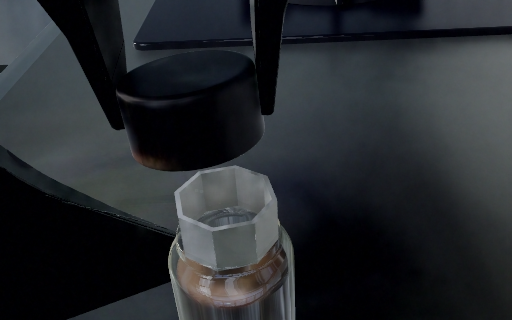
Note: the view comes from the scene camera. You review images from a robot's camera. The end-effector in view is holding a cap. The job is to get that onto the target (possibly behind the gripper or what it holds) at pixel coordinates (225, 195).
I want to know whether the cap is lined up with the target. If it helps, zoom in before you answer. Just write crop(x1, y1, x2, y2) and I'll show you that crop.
crop(100, 40, 350, 290)
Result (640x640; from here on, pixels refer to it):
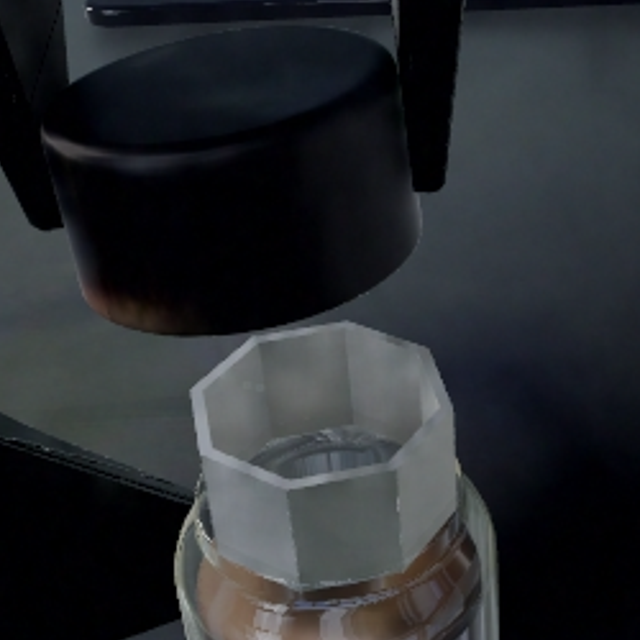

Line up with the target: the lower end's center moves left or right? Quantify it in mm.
right, 5.4 mm

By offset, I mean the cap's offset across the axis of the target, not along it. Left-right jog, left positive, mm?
-5.4 mm

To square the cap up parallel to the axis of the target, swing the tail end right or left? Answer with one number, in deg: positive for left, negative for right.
-4

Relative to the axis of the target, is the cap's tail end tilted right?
no

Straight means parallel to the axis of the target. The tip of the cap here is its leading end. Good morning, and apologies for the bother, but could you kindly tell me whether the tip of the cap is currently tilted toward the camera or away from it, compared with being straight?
Toward

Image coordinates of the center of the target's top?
(320, 398)

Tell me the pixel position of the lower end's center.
(252, 249)

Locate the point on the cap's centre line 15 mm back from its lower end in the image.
(224, 119)

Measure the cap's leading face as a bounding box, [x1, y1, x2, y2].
[81, 177, 423, 339]

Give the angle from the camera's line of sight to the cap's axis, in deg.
65°

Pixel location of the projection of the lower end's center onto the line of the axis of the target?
(302, 245)

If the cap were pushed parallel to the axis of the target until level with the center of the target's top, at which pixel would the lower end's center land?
(274, 403)

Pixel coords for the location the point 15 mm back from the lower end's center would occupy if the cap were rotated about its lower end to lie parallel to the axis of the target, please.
(235, 124)

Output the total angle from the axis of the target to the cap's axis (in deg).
8°

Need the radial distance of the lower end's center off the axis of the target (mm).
5.4 mm
